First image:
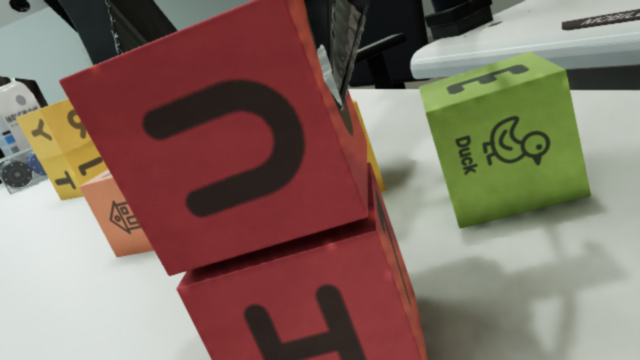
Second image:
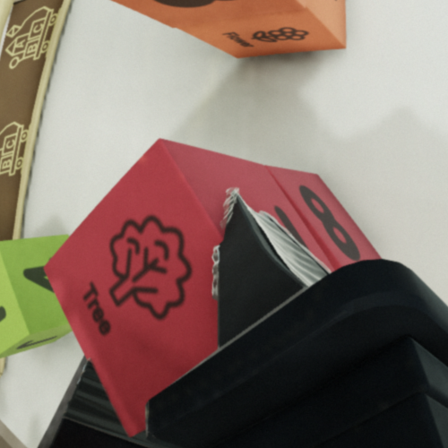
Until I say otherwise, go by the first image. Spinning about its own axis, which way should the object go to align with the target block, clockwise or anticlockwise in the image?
It should go anticlockwise.
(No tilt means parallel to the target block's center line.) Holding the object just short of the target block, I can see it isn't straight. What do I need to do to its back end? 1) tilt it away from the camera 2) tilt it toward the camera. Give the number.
1
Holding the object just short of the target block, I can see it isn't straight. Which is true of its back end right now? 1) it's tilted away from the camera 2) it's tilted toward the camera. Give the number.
2
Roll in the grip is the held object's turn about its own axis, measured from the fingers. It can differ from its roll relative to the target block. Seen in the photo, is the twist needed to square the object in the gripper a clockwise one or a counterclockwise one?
It's a counterclockwise twist.
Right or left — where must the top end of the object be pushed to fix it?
It must be pushed to the right.
